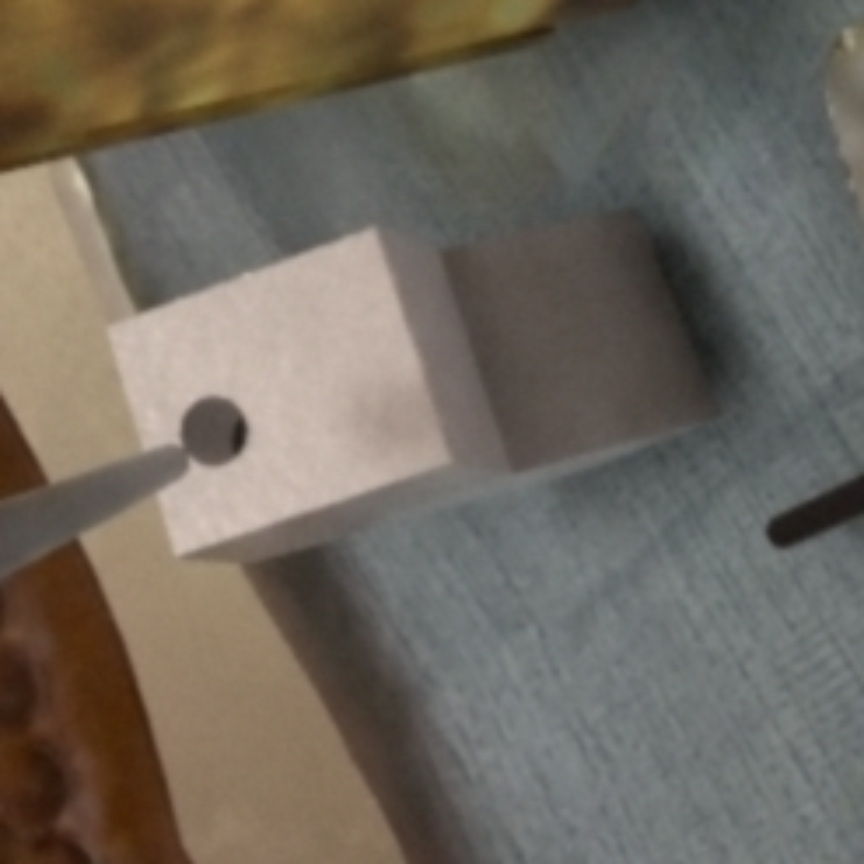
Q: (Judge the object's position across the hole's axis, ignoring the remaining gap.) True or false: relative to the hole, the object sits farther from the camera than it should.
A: False
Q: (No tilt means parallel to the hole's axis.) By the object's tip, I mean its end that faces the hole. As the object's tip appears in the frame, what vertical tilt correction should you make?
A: Tip tilted down
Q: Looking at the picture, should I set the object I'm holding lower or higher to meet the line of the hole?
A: higher
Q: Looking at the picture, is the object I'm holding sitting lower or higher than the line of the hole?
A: lower
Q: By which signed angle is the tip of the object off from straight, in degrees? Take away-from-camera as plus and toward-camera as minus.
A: +12°
